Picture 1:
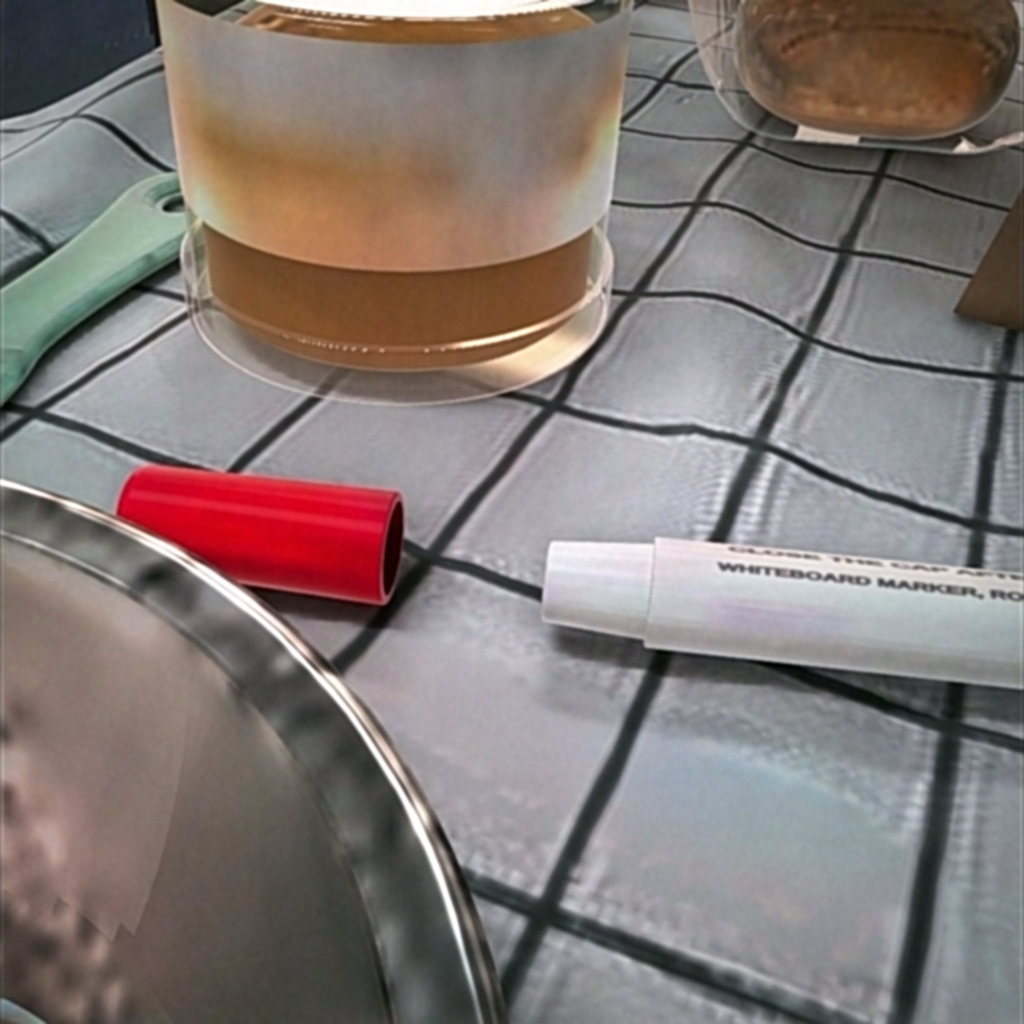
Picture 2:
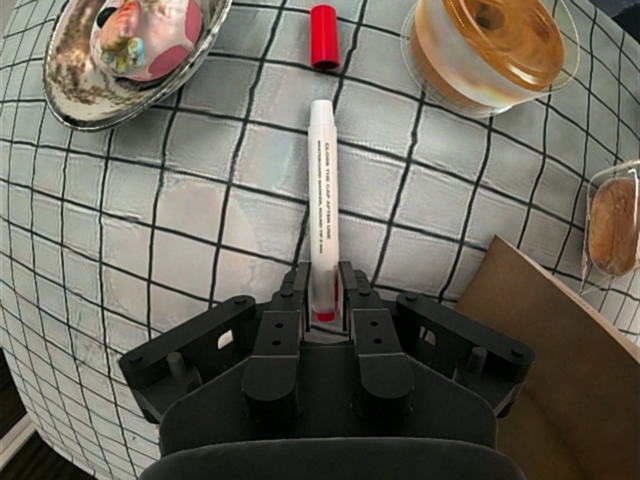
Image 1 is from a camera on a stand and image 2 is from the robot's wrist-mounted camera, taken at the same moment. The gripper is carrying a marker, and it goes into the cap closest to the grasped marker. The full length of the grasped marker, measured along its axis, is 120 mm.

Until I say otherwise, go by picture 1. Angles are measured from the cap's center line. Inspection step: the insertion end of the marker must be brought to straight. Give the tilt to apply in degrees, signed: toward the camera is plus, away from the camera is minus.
2°
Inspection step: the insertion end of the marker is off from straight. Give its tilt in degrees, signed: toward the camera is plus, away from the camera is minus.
-2°
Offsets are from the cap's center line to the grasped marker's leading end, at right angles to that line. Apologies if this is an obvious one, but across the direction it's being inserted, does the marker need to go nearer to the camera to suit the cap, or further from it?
further
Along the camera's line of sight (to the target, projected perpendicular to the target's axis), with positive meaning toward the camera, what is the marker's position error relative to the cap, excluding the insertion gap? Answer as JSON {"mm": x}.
{"mm": 2.0}
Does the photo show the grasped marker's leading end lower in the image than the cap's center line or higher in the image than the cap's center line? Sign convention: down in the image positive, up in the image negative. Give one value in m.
0.0018
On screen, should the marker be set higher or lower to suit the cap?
higher
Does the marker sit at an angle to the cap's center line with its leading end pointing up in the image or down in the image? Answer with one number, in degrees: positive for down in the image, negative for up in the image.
1
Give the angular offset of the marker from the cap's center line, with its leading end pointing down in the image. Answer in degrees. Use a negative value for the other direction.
1
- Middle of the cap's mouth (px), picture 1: (393, 548)
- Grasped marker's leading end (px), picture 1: (546, 581)
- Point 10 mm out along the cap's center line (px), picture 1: (463, 557)
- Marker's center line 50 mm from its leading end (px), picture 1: (923, 620)
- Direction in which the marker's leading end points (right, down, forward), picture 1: [-0.99, -0.10, 0.11]
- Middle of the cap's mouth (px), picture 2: (325, 65)
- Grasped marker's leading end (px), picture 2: (321, 102)
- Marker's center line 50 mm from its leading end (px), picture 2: (323, 194)
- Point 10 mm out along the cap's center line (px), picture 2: (326, 81)
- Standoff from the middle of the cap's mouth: 0.0219 m
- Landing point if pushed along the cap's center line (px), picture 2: (320, 65)
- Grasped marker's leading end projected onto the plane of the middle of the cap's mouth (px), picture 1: (388, 560)
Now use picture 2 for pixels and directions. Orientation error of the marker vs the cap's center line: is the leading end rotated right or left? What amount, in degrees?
Right, 1°
